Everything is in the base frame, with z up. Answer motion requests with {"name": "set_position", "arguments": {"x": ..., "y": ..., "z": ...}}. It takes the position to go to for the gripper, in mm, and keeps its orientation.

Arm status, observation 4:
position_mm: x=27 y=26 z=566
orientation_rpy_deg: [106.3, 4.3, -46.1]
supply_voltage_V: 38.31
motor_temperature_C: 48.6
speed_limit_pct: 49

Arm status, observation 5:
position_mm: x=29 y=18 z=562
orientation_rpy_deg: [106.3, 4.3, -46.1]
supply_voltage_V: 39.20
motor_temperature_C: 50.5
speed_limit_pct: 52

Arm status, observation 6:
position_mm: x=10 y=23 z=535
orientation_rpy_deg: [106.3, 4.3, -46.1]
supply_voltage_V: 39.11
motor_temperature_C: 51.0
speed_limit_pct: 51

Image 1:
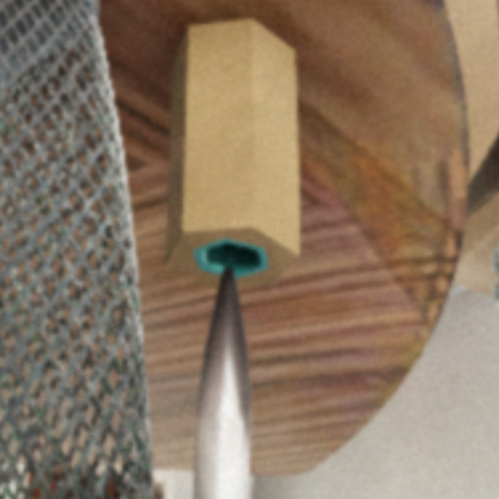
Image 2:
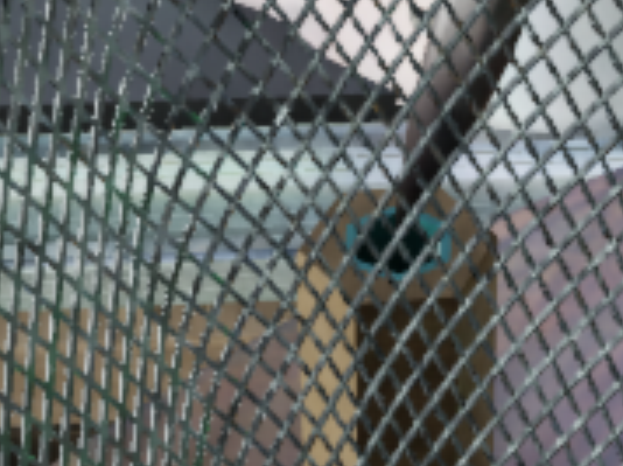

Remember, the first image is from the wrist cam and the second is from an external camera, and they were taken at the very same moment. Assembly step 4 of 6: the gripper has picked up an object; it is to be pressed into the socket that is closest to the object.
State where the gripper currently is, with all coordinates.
x=10 y=23 z=535
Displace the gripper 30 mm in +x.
{"name": "set_position", "arguments": {"x": 40, "y": 23, "z": 535}}
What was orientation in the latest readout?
[106.3, 4.3, -46.1]
